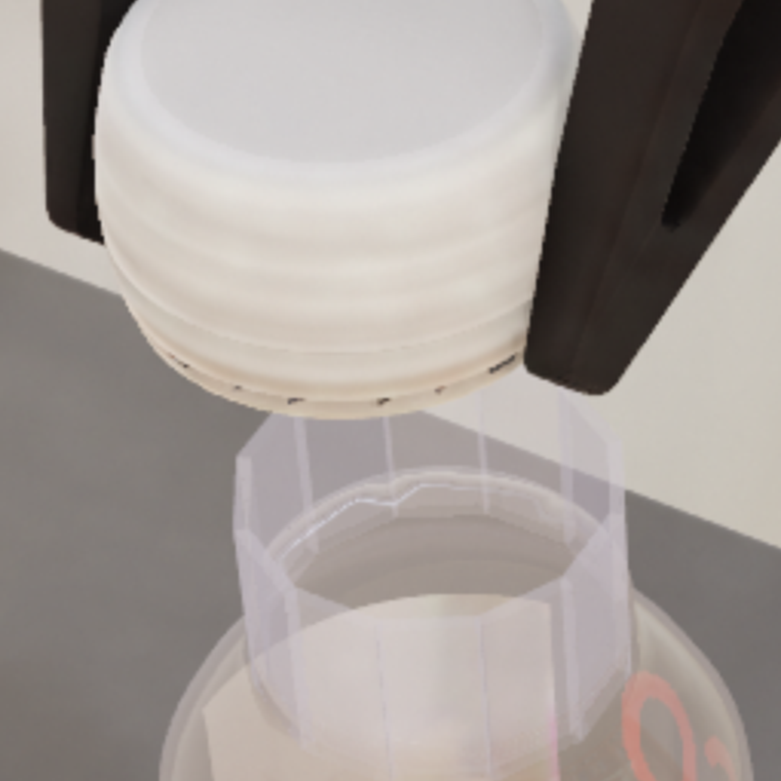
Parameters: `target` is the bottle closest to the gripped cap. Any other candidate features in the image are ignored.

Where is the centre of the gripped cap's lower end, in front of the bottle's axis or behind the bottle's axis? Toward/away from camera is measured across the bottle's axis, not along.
In front

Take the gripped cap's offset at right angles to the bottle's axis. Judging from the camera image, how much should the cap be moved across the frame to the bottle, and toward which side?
4.9 mm toward the right

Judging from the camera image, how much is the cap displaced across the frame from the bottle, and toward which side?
4.9 mm toward the left

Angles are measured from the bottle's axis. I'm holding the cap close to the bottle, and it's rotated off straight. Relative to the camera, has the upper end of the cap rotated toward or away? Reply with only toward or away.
away

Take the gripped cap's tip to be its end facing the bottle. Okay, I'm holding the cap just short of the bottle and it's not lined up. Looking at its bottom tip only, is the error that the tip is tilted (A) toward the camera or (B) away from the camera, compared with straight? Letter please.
A
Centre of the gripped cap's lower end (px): (352, 274)
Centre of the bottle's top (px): (427, 485)
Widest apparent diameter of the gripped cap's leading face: 451 px
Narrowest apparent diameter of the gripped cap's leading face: 281 px
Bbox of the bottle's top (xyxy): [233, 348, 625, 630]
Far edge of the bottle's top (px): (414, 346)
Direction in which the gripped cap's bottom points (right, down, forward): [0.11, 0.74, 0.66]
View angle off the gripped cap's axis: 51 deg
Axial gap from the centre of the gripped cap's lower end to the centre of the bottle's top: 0.0311 m
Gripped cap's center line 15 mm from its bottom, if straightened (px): (339, 144)
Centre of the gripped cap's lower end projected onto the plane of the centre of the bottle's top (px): (376, 524)
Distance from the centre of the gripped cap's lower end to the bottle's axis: 0.0065 m
